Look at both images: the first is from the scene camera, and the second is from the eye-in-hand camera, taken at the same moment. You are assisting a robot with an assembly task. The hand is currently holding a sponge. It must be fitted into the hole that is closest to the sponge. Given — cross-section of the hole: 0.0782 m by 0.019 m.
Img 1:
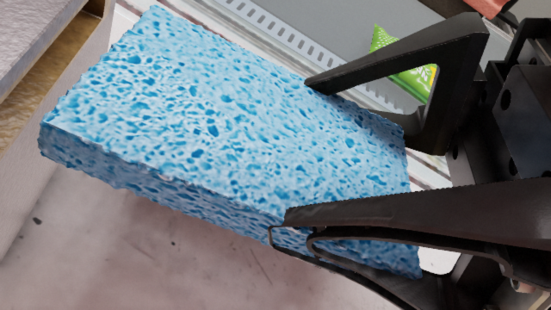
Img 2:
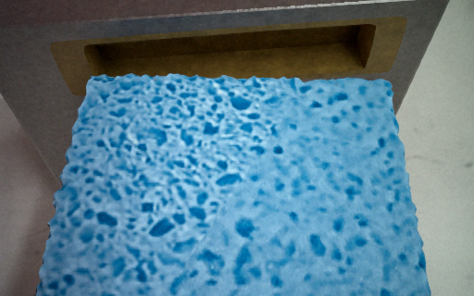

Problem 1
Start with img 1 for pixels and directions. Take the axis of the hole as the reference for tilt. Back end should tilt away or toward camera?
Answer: away
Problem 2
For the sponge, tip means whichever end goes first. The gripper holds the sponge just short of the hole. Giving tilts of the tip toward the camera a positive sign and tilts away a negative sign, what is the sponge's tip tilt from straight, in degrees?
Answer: -6.1°
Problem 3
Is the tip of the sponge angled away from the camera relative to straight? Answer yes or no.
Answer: yes
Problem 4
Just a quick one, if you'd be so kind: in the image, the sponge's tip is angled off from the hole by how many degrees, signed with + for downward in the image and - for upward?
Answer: -3.4°
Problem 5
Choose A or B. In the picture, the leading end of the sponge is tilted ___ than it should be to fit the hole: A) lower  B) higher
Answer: B
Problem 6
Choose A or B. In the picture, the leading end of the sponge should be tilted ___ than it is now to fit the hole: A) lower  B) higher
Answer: A
